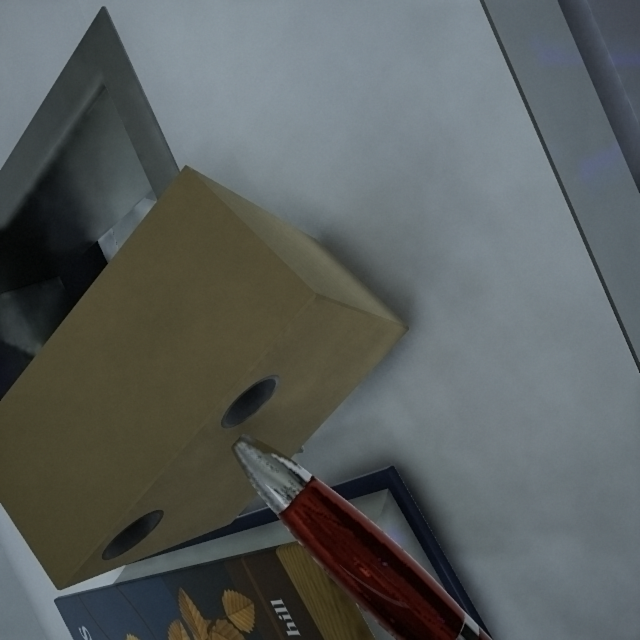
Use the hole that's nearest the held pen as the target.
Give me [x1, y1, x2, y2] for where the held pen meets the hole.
[110, 340, 410, 640]
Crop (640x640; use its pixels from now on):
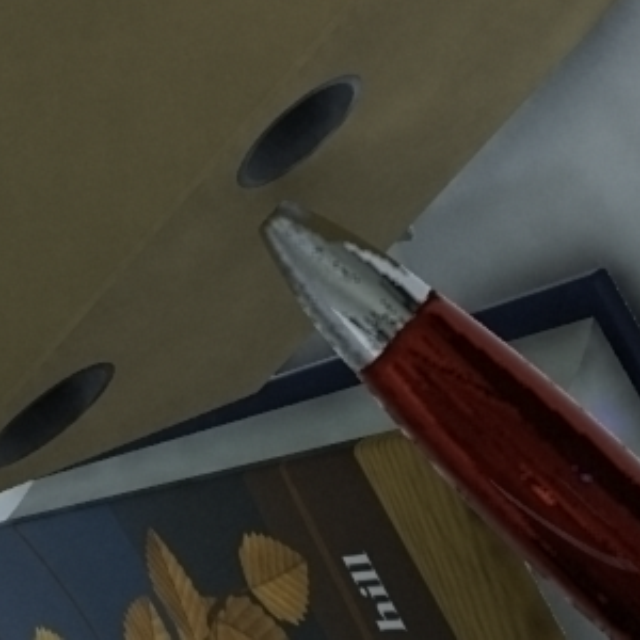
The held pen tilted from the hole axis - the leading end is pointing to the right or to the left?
left
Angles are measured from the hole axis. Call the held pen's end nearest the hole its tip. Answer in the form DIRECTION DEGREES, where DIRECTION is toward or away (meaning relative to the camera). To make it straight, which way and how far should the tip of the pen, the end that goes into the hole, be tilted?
away 16.0
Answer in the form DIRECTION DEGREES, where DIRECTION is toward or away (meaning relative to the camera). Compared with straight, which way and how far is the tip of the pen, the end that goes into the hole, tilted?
toward 16.0
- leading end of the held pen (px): (270, 214)
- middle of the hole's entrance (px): (301, 131)
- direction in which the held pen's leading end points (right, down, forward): [-0.73, -0.68, 0.05]
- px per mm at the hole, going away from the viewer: 3.5
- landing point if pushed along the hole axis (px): (245, 184)
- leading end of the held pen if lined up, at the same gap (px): (326, 161)
